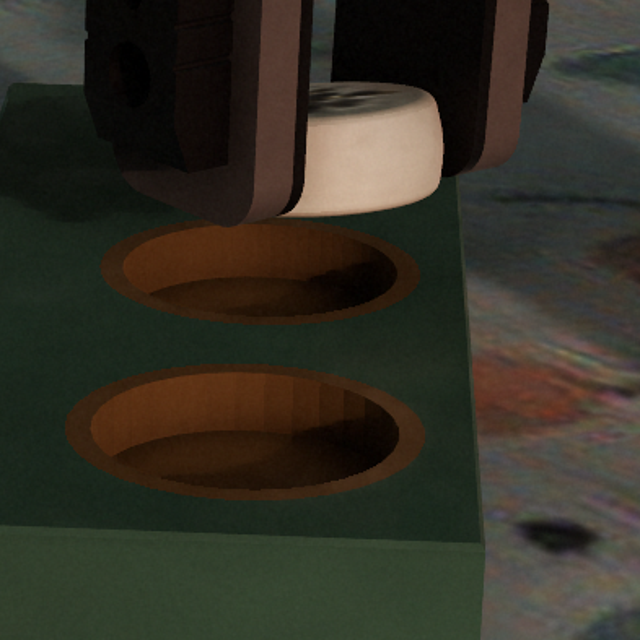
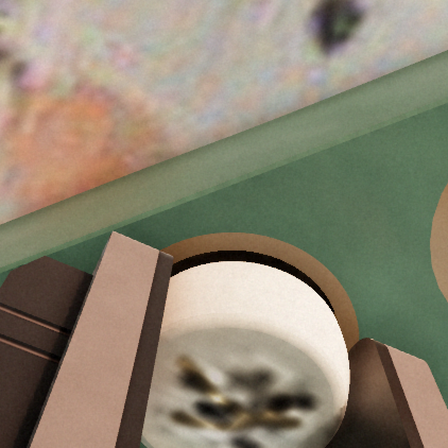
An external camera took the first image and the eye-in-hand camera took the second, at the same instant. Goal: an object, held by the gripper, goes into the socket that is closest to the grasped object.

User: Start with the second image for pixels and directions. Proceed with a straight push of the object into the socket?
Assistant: No. Tilt the object's back end 5 degrees right and 7 degrees closer to the camera, pivoting on its leading end. Move the object 7.1 mm farther from the camera. Then slide it straight in.
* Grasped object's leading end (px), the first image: [324, 196]
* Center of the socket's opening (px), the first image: [260, 268]
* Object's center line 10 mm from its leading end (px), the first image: [319, 100]
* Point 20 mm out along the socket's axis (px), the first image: [265, 85]
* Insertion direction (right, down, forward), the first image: [-0.03, 0.92, 0.40]
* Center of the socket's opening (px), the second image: [230, 349]
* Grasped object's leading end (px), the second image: [237, 342]
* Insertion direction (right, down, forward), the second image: [-0.04, -0.40, 0.91]
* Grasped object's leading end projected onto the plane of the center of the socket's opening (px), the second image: [235, 301]
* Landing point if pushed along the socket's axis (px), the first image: [321, 281]

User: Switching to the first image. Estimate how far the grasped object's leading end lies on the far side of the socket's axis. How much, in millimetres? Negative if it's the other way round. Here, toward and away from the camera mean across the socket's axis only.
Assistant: -3.3

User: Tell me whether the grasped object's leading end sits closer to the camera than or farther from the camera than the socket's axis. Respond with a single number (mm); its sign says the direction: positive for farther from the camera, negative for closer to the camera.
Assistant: -3.3
